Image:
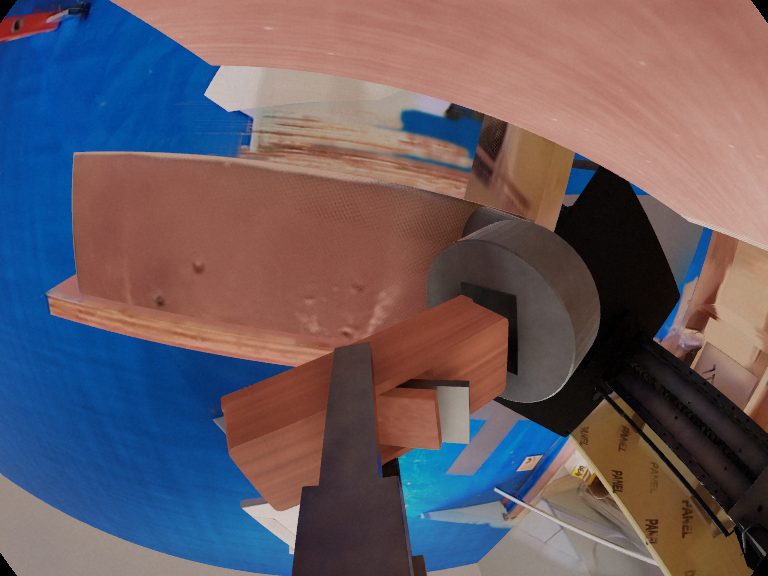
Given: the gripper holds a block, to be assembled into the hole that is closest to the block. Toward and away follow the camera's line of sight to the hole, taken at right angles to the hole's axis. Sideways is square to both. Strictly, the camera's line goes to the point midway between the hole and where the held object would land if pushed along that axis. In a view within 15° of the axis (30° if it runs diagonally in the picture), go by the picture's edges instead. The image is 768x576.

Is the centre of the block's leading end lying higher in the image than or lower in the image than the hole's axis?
lower

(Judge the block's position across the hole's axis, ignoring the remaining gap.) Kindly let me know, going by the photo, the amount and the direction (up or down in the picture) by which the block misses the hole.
Down, 3.2 mm

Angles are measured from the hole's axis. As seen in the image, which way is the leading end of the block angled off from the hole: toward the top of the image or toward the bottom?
bottom

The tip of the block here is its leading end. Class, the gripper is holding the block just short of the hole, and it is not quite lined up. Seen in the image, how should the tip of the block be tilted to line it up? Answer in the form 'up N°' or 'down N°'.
up 8°

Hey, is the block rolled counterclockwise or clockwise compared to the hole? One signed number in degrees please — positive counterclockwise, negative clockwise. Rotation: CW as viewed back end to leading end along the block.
-2

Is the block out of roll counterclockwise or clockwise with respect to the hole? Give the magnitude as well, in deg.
clockwise, 2 degrees

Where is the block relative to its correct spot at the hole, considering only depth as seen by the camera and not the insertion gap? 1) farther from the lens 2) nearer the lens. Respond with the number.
1

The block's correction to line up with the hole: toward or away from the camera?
Toward

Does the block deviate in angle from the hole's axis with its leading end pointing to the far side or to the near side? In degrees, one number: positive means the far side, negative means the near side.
-4

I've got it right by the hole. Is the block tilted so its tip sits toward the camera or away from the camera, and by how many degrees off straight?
Tip toward the camera, 4°
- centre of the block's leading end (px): (484, 342)
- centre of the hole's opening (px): (490, 329)
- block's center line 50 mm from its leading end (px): (387, 395)
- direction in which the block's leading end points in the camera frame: [0.87, -0.34, 0.36]
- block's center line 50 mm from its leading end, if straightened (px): (399, 409)
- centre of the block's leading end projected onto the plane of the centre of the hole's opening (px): (491, 337)
